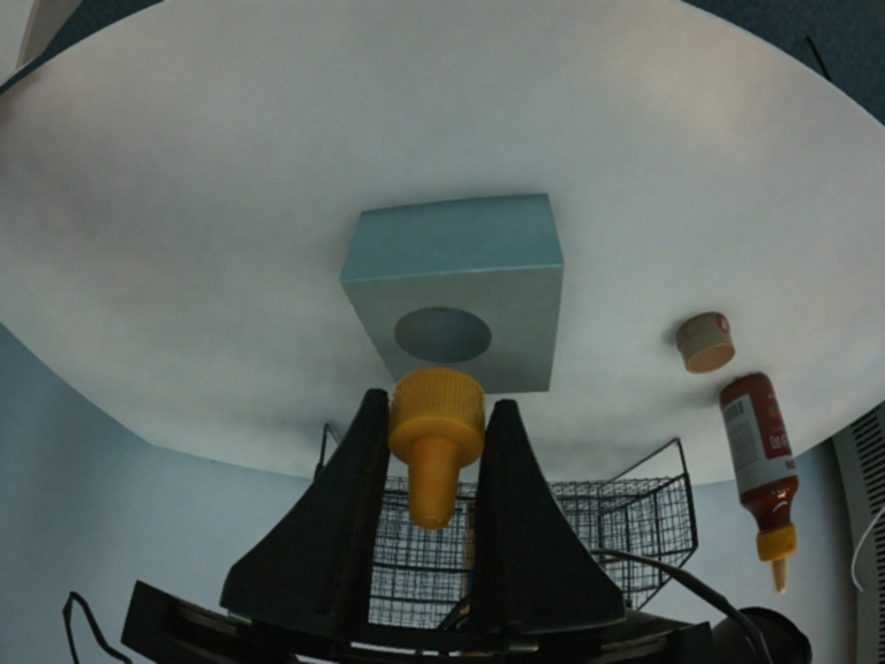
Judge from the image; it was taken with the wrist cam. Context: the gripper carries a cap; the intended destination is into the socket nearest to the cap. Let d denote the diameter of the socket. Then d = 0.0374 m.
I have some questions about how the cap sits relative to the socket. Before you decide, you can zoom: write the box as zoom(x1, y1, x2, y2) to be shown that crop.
zoom(250, 260, 580, 590)
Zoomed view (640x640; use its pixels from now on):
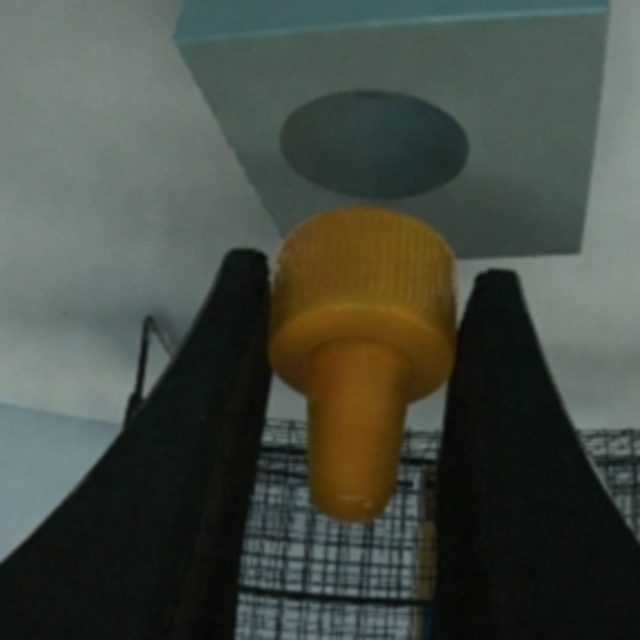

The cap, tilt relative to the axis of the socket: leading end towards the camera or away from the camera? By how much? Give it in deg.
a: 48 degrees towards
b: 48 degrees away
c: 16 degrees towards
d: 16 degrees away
d

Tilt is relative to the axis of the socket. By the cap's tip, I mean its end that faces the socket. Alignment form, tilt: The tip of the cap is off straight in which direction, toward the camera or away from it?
The tip is off straight by 16° away from the camera.

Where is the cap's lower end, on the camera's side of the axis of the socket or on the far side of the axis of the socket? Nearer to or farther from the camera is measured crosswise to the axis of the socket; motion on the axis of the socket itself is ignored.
camera's side

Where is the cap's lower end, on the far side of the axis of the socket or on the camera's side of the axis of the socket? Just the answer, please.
camera's side

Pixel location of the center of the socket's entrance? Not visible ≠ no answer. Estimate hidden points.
(373, 150)

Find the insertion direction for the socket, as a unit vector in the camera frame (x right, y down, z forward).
[0.06, -0.81, 0.58]

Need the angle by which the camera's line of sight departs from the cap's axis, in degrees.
48

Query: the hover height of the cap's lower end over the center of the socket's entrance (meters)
0.0277

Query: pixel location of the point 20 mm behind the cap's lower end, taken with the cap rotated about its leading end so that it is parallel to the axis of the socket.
(358, 380)

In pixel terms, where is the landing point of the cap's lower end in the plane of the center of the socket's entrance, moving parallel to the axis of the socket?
(375, 140)

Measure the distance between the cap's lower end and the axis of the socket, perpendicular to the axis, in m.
0.0035

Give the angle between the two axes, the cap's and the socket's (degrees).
16
